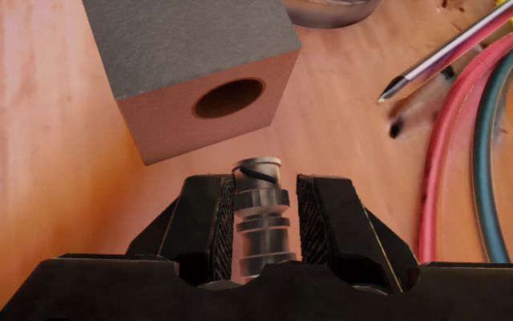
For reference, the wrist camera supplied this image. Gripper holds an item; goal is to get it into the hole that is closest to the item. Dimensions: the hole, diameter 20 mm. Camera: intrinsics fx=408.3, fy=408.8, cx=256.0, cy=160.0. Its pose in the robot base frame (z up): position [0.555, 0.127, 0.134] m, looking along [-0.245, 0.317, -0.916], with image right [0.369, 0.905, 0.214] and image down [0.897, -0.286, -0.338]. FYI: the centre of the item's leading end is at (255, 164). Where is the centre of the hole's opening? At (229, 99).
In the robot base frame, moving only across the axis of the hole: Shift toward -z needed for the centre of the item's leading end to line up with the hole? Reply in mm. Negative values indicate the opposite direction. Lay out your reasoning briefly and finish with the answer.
Move to the right ≈ -0.1 mm, along [0.00, 0.95, 0.32]
Move further from the camera ≈ 0.7 mm, along [0.00, 0.32, -0.95]
z: -0.1 × 0.32 + 0.7 × -0.95 = -0.7 mm
Answer: 0.7
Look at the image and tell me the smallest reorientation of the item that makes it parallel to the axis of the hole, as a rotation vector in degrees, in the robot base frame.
[0, -4, 15]
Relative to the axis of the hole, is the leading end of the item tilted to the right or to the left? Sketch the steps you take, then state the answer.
Leading end at (255, 164)
20 mm back along its center line: (265, 241)
If it were straight, that would be at (285, 236)
The difference has a component of 20.8 px to the left
At about 4.01 px/mm, that's 20.8 / 4.01 = 5.2 mm
Its rear end leans asin(5.2 / 20) = 15° that way, so its leading end points to the right
Answer: Right
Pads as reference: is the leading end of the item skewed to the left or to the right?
Left
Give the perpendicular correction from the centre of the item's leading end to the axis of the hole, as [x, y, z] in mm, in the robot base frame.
[0.0, 0.2, -0.7]
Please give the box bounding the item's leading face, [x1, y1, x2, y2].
[231, 157, 280, 170]
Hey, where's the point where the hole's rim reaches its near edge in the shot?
(223, 84)
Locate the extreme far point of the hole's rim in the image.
(234, 112)
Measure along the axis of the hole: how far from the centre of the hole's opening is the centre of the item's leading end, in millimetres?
19.9 mm
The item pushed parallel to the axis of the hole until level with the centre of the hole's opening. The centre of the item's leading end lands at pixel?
(229, 98)
